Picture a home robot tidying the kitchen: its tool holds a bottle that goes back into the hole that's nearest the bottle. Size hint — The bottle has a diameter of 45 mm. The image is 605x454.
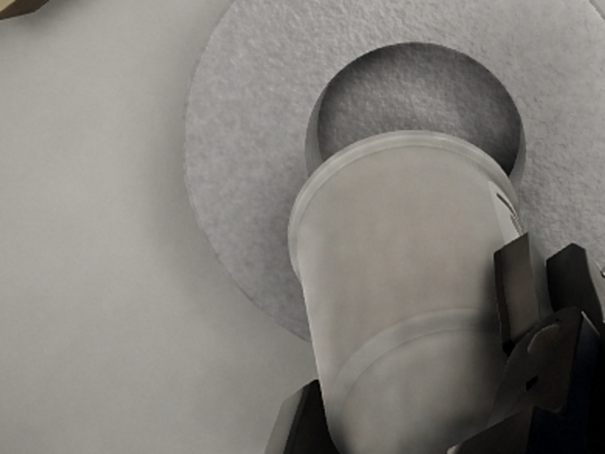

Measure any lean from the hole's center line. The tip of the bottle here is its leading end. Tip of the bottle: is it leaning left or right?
Left.

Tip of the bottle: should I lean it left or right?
Right.

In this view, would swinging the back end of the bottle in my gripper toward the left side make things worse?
No

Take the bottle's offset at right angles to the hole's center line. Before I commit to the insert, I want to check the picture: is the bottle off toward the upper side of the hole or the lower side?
It's off toward the lower side in the picture.

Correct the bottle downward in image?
No

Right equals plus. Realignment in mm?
1 mm

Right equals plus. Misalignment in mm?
-1 mm

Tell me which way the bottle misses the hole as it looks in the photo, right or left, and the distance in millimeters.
Left, 1 millimeter

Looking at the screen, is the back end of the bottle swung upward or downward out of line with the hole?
downward
